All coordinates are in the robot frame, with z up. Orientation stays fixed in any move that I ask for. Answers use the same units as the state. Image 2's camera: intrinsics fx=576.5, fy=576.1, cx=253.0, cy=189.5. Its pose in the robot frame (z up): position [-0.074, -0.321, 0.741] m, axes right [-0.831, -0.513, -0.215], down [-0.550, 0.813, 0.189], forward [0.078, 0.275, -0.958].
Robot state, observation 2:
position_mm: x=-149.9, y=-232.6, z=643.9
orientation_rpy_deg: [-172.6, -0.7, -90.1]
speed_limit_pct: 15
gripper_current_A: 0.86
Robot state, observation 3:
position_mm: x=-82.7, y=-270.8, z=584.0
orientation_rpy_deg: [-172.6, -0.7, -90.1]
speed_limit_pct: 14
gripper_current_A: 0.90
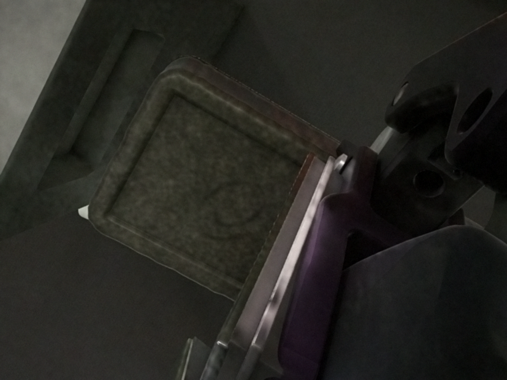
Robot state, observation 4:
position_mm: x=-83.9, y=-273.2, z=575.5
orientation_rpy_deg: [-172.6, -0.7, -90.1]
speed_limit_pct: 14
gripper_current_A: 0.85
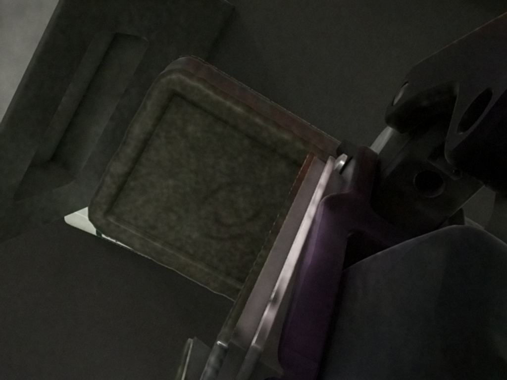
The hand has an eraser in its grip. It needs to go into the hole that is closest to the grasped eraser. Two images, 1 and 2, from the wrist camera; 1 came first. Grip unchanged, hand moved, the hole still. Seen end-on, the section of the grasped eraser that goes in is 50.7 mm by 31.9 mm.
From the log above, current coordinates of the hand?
x=-83.9, y=-273.2, z=575.5
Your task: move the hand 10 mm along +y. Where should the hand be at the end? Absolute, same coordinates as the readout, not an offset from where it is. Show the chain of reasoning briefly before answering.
Now at x=-83.9, y=-273.2, z=575.5
Move by x=0.0, y=10.0, z=0.0
x: -83.9 + 0.0 = -83.9
y: -273.2 + 10.0 = -263.2
z: 575.5 + 0.0 = 575.5
Final answer: x=-83.9, y=-263.2, z=575.5
